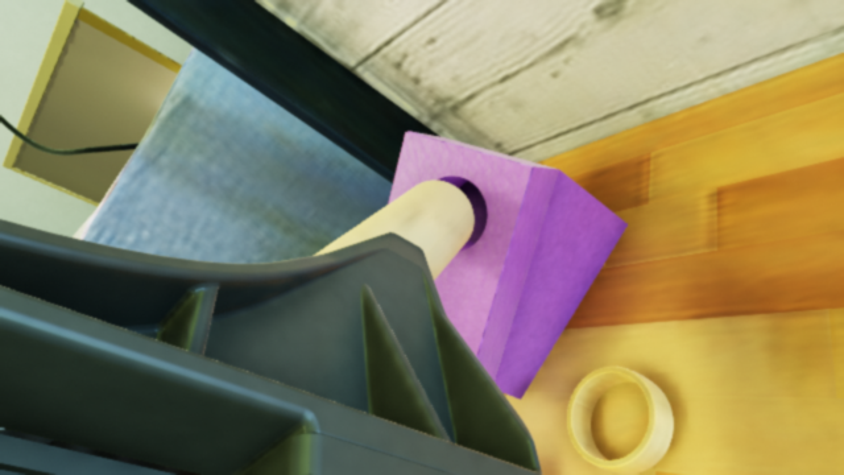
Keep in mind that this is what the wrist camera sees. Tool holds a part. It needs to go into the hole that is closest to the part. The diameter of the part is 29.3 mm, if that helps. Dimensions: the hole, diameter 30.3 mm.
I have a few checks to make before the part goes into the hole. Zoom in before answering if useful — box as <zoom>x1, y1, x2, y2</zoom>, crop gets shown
<zoom>360, 160, 510, 310</zoom>
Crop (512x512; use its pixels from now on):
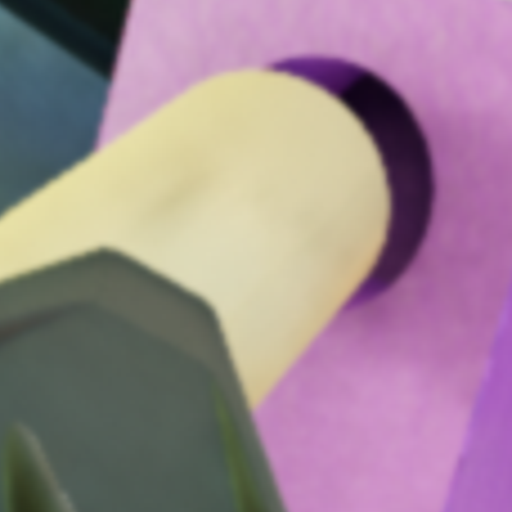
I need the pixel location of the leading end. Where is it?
x=265, y=194
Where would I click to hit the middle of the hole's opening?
x=312, y=185
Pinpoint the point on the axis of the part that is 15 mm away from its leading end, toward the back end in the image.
x=220, y=235
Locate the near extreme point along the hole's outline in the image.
x=433, y=172
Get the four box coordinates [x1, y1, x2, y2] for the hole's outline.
[198, 55, 433, 313]
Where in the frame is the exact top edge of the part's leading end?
x=240, y=69
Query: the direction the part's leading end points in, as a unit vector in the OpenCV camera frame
[0.35, -0.32, 0.88]
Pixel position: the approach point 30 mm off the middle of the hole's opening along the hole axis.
x=193, y=198
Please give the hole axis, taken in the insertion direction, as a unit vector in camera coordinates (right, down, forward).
[0.46, -0.08, 0.89]
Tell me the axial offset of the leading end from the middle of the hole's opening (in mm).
9.7
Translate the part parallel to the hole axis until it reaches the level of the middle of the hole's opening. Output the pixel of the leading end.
x=301, y=190
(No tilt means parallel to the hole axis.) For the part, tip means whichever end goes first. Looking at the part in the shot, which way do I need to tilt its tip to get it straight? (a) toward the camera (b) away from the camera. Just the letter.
a
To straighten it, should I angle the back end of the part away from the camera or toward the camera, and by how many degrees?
Away from the camera, 5 degrees
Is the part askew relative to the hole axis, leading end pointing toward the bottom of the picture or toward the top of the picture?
up
